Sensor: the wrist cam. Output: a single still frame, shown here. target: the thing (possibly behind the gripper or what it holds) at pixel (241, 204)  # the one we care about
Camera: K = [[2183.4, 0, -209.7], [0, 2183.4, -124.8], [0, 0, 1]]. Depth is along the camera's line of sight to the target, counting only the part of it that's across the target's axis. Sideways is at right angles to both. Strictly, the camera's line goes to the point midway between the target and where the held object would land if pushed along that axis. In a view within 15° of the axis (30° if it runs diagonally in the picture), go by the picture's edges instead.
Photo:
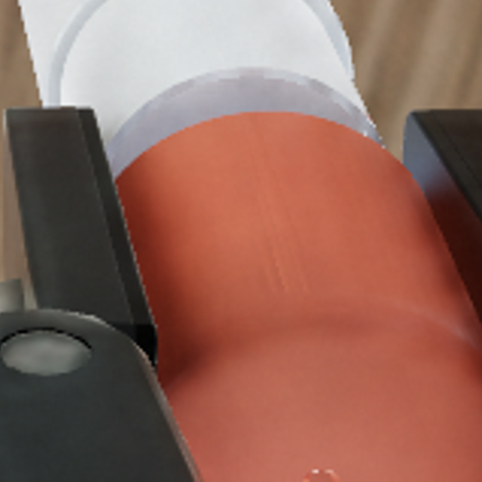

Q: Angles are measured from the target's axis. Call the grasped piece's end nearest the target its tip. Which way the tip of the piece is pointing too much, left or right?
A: It points too much to the right.
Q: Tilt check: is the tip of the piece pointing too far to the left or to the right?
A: right
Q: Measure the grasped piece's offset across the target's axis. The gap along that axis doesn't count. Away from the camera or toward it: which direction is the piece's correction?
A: Toward the camera.
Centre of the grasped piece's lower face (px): (257, 269)
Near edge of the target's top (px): (192, 76)
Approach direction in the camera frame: [0.00, -0.36, 0.93]
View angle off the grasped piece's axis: 33 degrees
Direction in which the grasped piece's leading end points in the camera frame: [0.04, -0.36, 0.93]
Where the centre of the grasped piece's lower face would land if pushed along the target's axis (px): (245, 236)
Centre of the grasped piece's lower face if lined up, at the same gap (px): (253, 235)
